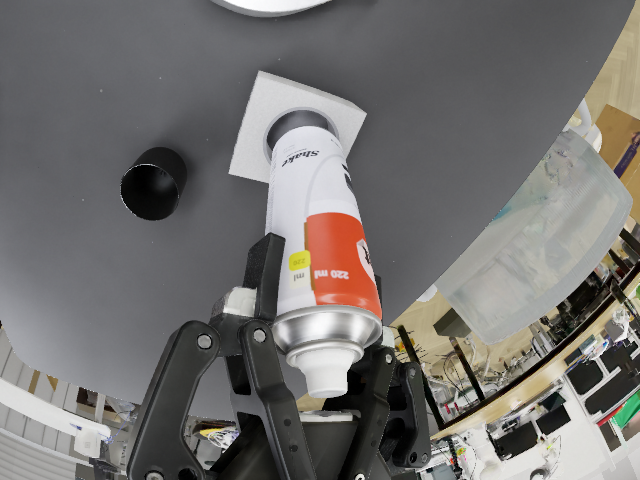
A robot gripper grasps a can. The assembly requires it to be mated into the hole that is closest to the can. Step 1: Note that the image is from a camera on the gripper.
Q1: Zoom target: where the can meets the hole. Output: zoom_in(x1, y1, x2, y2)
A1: zoom_in(180, 40, 530, 390)
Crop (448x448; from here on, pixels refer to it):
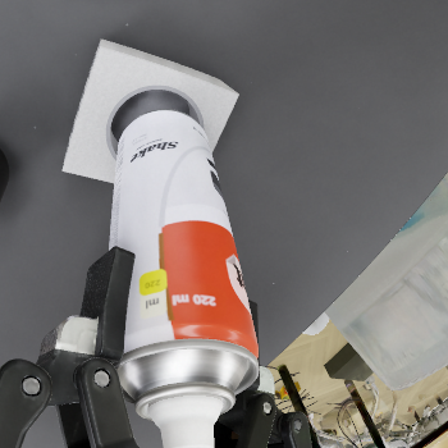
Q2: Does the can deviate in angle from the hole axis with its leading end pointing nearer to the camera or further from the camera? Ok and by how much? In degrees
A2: 7° nearer
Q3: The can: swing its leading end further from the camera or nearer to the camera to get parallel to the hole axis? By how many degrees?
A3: 7° further
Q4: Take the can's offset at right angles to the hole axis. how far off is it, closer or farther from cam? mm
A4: farther, 7.9 mm
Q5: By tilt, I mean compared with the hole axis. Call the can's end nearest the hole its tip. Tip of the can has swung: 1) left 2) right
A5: 2
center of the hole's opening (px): x=155, y=133
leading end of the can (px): x=163, y=148
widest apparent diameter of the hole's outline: 90 px
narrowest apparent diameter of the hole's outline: 83 px
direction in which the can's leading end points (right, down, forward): [-0.08, -0.74, 0.67]
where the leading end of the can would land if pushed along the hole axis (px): x=161, y=143
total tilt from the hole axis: 11°
